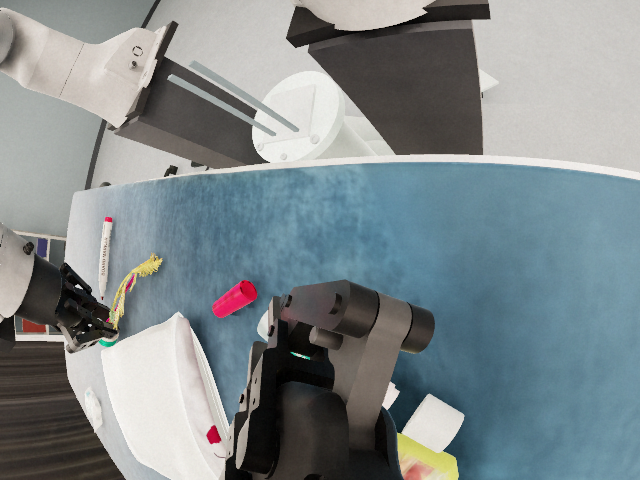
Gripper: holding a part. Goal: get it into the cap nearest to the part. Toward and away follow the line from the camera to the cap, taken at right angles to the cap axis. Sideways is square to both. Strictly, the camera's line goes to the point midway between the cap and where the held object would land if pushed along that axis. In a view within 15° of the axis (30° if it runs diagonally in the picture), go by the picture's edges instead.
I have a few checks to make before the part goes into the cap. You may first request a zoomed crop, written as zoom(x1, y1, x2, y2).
zoom(340, 360, 440, 460)
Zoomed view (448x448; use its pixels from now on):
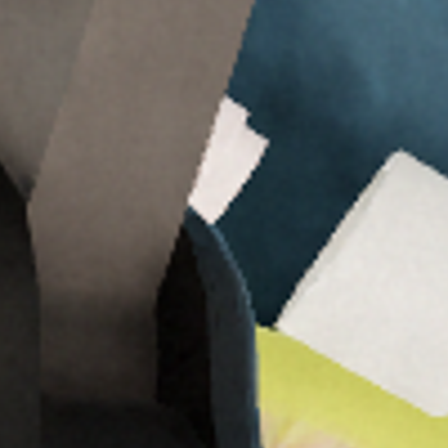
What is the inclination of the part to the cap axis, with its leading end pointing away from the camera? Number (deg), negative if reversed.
5.7
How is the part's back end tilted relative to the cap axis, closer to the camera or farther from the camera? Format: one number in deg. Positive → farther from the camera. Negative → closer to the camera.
-5.7
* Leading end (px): (221, 204)
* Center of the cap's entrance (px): (338, 238)
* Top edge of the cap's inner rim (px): (390, 161)
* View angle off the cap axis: 86.4 degrees
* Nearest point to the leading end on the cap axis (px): (240, 178)
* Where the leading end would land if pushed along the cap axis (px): (320, 266)
